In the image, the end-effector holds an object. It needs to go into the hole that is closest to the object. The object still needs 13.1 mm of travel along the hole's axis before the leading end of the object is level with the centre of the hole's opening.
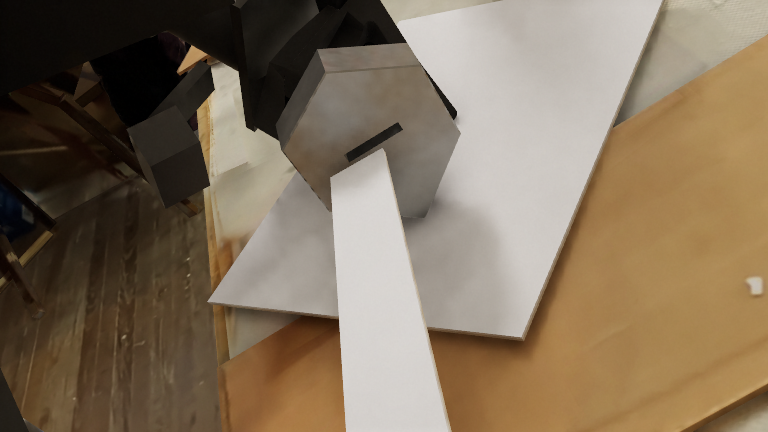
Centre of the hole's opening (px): (373,142)
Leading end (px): (357,165)
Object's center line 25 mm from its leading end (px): (361,191)
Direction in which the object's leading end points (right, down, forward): [-0.09, -0.44, 0.90]
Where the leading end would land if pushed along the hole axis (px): (351,148)
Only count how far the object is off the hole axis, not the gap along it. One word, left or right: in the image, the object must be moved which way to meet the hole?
right
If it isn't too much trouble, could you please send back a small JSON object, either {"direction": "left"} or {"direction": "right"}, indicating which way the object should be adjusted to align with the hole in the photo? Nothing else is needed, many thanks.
{"direction": "right"}
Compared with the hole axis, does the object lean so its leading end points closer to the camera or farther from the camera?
Farther
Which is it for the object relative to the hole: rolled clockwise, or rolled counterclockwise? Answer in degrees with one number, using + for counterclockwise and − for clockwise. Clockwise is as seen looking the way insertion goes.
-1
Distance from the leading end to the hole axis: 9.1 mm
